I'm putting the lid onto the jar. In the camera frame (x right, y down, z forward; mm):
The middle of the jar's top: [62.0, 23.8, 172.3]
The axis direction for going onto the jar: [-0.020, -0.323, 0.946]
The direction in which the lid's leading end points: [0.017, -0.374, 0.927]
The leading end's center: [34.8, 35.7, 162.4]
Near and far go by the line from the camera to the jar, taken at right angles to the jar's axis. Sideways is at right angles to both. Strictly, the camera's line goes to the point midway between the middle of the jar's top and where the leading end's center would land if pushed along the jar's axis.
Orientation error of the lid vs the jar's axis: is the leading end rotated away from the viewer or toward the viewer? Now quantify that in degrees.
2 degrees toward
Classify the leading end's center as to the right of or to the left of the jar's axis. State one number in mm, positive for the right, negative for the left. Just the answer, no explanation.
-27.6
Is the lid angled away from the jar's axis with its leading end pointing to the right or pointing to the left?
Right
